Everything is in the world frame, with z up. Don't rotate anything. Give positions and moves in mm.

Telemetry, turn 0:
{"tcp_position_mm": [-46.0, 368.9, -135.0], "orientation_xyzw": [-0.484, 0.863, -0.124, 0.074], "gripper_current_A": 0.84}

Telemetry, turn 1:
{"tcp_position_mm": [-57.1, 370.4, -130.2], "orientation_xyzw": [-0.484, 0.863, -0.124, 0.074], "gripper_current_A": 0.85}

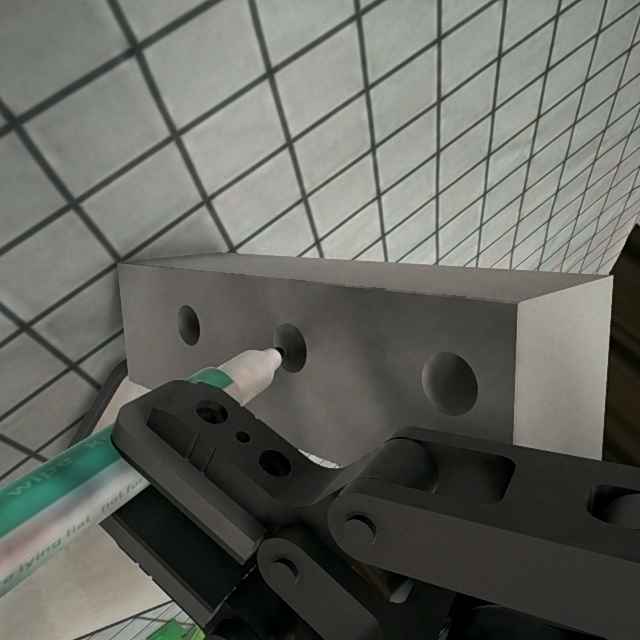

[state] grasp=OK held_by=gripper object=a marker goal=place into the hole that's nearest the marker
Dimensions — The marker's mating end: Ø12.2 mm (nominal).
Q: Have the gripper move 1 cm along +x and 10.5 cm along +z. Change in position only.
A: [10.0, 0.0, 105.0]
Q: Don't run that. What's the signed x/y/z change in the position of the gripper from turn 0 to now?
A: [-11.1, 1.5, 4.8]
